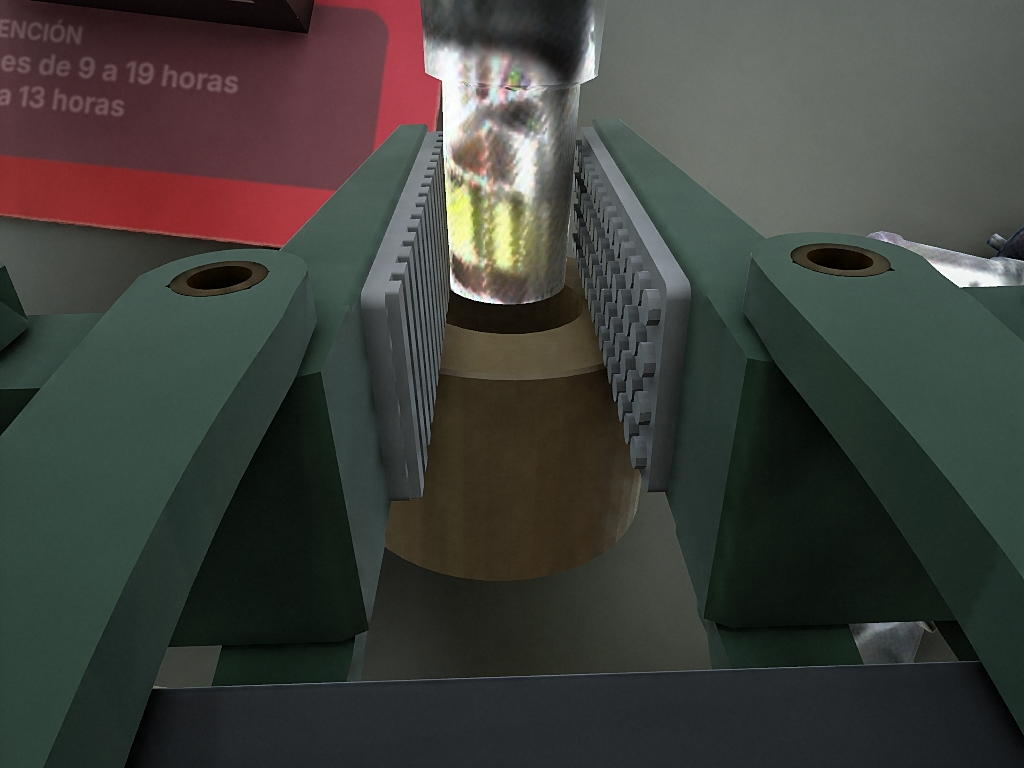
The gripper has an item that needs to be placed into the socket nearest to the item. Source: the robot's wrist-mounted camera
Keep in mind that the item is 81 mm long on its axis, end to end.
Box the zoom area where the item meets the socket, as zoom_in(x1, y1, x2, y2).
zoom_in(310, 0, 830, 520)
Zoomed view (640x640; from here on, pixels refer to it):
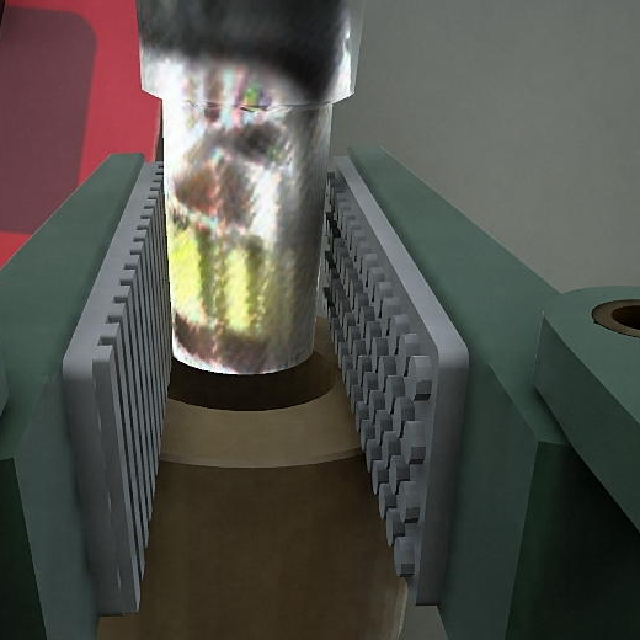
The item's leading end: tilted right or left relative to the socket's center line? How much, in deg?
right, 1 deg
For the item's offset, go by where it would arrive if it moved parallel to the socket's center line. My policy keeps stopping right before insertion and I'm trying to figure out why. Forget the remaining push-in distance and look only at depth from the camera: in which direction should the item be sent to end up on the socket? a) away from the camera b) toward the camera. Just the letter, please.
b
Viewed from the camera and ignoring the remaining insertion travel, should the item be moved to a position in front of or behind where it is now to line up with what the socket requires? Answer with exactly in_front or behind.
in_front
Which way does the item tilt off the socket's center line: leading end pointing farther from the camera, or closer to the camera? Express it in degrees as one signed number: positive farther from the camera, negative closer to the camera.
1
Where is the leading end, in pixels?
(240,345)
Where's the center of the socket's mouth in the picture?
(236,368)
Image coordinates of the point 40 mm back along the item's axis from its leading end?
(247,19)
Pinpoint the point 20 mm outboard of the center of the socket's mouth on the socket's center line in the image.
(241,214)
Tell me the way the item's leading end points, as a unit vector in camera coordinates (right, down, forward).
[-0.03, 0.87, 0.50]
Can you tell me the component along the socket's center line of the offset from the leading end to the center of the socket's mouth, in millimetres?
1 mm
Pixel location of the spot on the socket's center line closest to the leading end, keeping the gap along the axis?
(237,361)
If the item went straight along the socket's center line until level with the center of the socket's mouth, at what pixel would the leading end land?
(240,351)
